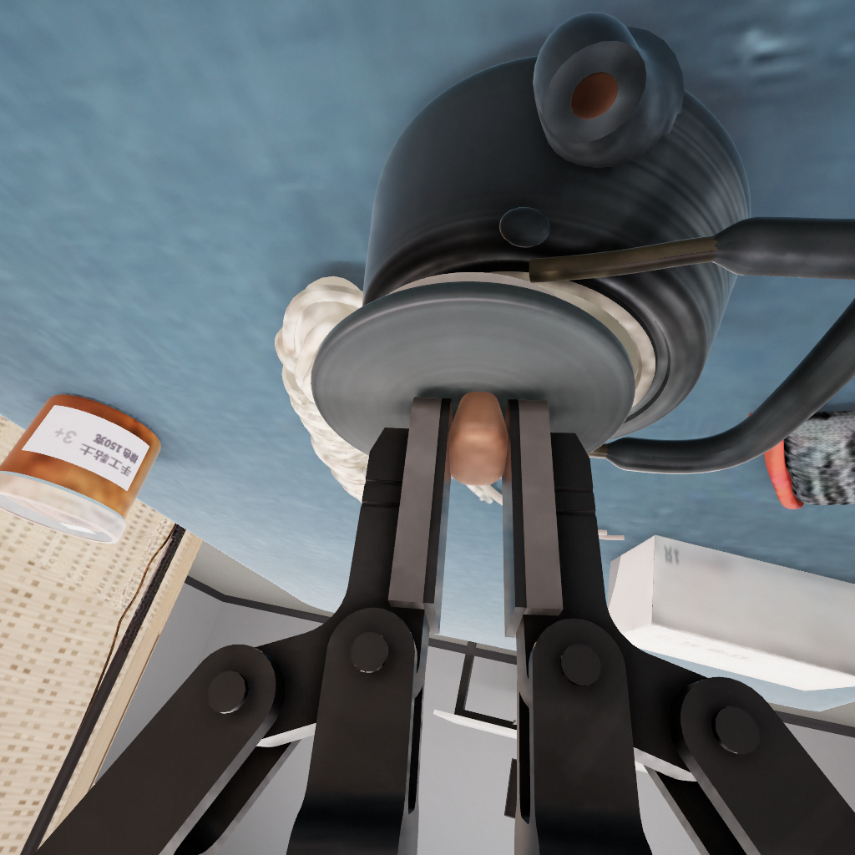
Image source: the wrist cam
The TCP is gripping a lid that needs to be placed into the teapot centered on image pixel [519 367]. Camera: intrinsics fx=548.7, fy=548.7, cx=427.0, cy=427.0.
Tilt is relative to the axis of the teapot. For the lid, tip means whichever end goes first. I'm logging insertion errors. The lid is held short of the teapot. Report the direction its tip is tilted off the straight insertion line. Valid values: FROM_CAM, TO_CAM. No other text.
FROM_CAM
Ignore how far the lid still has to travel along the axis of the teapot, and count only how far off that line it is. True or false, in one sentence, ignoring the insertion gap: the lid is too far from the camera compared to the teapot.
False, it is not too far from the camera.
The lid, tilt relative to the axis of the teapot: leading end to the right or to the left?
Left
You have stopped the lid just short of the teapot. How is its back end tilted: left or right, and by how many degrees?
Right, 9°
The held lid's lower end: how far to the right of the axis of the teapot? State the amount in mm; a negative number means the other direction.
-10.8
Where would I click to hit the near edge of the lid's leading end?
(482, 270)
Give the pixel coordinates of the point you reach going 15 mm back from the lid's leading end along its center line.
(468, 421)
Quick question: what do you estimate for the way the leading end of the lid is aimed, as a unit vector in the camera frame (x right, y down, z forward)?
[0.07, -0.85, 0.52]
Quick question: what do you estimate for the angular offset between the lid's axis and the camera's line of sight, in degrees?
51
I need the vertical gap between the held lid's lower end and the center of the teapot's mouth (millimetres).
10.6
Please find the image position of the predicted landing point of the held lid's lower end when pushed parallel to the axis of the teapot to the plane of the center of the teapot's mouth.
(479, 321)
